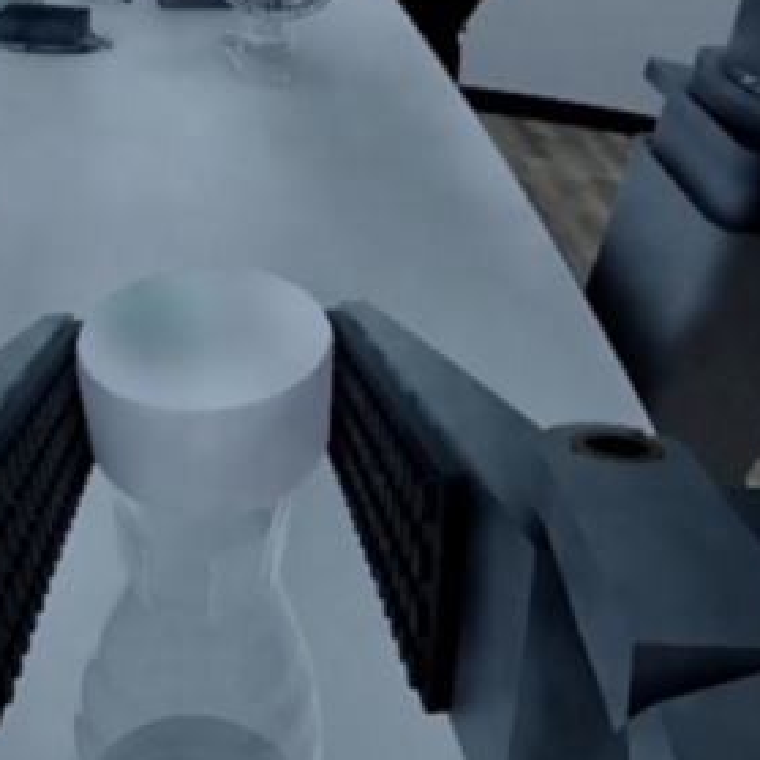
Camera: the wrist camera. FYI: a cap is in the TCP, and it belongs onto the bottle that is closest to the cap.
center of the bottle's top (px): (202, 495)
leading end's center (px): (210, 437)
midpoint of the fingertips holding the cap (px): (208, 380)
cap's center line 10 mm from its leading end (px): (206, 381)
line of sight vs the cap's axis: 49°
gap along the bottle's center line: 16.1 mm
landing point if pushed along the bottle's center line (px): (206, 514)

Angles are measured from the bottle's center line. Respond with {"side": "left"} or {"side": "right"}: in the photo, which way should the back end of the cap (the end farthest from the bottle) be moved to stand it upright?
{"side": "right"}

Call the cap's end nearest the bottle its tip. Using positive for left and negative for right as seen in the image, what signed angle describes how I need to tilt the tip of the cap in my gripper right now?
5°

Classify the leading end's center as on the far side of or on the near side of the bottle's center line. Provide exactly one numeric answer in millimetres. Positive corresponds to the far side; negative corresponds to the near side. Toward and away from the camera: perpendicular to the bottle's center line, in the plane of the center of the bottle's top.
-3.9

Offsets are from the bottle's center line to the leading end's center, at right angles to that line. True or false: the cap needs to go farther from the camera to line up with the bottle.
True
